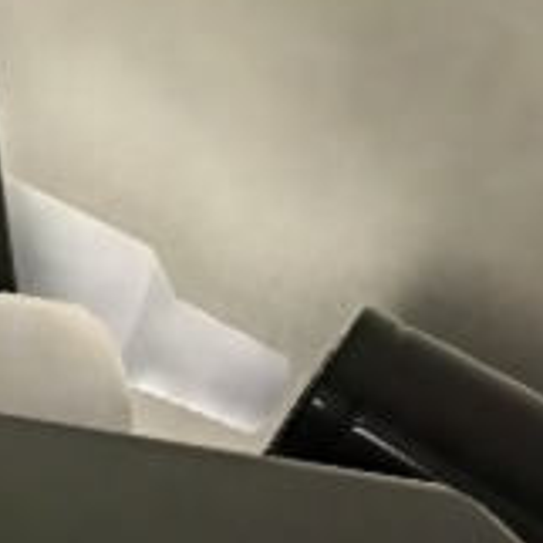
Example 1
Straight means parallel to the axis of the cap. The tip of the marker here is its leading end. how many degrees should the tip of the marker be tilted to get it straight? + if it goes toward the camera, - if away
+19.6°
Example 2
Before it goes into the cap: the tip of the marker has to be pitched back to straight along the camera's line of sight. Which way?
Toward the lens
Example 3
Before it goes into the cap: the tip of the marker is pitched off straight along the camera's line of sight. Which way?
Away from the lens
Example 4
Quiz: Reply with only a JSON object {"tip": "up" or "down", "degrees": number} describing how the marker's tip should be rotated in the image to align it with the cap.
{"tip": "down", "degrees": 7.0}
